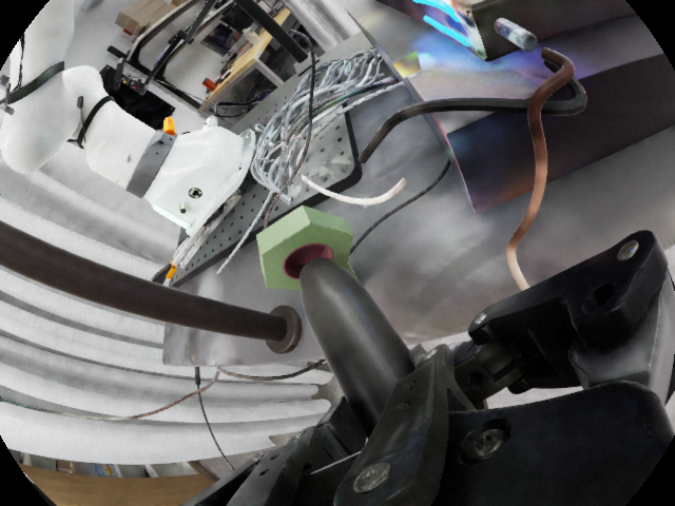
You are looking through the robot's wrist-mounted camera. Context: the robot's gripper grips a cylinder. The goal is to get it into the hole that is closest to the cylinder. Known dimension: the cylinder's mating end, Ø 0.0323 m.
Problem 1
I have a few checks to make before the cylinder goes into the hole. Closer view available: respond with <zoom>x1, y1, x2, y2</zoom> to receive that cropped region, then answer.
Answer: <zoom>210, 200, 470, 460</zoom>
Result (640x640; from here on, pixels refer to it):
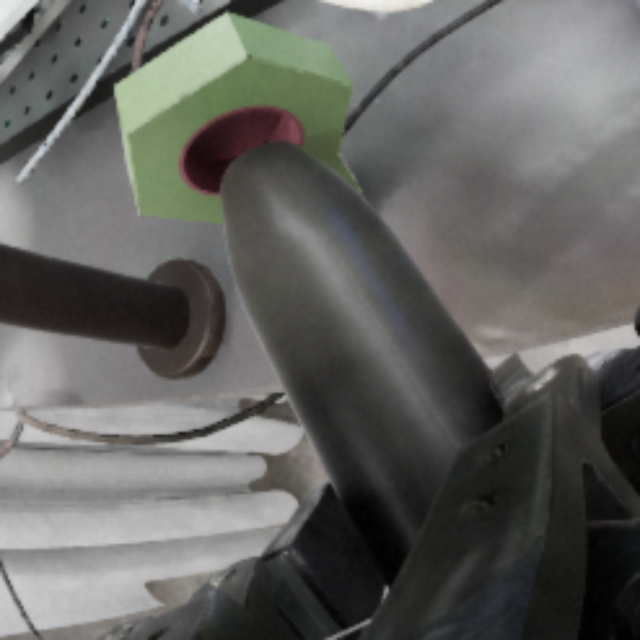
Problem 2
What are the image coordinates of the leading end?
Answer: (263, 174)
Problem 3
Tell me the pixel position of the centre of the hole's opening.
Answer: (242, 153)
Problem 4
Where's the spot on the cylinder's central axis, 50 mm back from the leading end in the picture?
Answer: (353, 329)
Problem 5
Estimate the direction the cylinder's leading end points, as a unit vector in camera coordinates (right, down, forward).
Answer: [-0.43, -0.63, 0.64]
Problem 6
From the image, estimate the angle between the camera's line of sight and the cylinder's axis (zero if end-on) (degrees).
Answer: 51°
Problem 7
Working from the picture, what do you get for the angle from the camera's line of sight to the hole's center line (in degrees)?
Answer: 53°
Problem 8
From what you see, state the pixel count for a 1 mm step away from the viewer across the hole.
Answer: 2.3
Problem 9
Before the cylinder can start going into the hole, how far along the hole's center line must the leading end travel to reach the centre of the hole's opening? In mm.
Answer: 8 mm
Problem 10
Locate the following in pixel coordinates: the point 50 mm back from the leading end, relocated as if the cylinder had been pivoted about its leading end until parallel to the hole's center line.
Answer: (337, 344)
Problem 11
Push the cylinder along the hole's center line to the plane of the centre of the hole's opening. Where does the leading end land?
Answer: (254, 153)
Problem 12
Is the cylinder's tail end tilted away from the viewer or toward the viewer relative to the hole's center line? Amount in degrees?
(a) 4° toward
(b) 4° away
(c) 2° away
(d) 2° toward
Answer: a
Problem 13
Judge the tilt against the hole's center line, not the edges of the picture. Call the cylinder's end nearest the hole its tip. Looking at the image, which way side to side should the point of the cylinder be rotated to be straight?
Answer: Right
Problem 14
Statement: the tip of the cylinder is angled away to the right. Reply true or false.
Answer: false
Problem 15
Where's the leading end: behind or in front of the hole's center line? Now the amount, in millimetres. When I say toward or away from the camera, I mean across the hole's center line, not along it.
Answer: Behind, 2 mm
